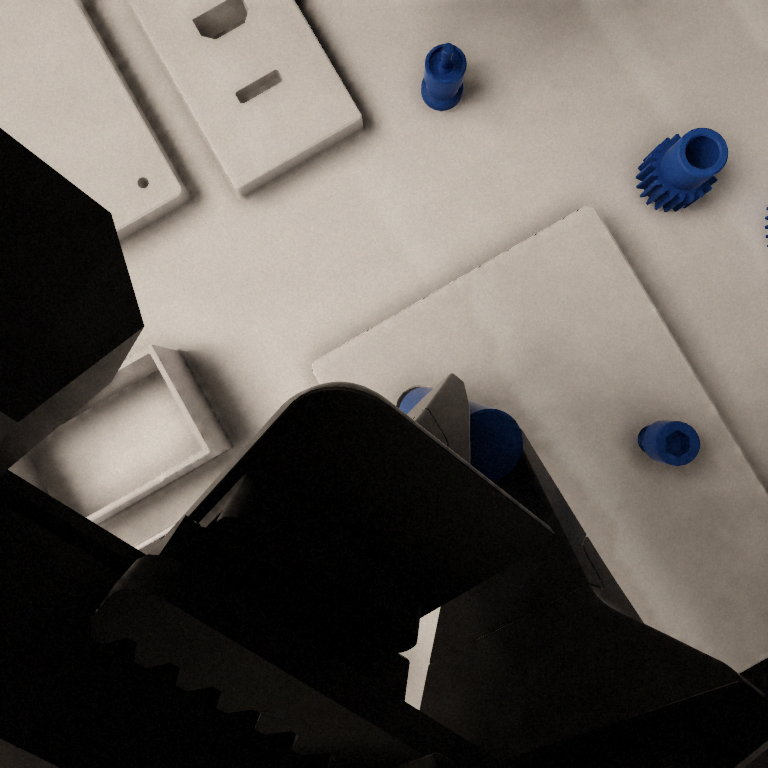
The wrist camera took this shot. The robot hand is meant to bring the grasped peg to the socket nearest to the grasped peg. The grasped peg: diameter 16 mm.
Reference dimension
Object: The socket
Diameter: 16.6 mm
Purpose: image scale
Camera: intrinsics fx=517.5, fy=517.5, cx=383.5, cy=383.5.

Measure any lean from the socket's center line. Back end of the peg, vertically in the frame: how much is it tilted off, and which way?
7.2°, down
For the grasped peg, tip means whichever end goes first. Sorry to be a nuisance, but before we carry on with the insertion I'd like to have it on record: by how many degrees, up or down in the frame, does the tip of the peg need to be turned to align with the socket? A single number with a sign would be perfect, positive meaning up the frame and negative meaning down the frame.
-7.2°
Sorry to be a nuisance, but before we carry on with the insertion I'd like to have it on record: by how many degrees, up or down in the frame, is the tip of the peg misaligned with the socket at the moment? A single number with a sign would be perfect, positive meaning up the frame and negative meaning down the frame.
+7.2°
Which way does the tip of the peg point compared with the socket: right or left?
Left
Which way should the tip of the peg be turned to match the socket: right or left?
Right
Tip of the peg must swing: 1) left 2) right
2
